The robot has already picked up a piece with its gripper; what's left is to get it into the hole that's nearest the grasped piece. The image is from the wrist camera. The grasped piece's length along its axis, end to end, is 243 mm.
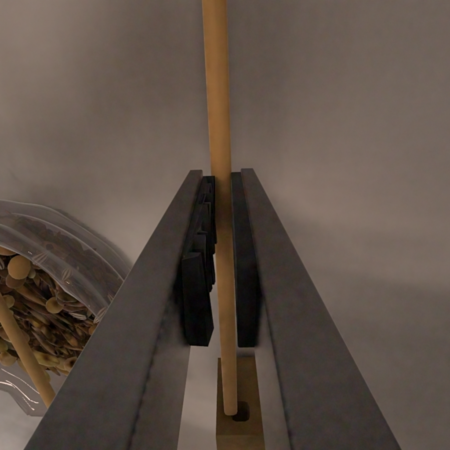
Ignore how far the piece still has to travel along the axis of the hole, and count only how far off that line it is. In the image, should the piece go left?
No
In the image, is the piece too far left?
Yes
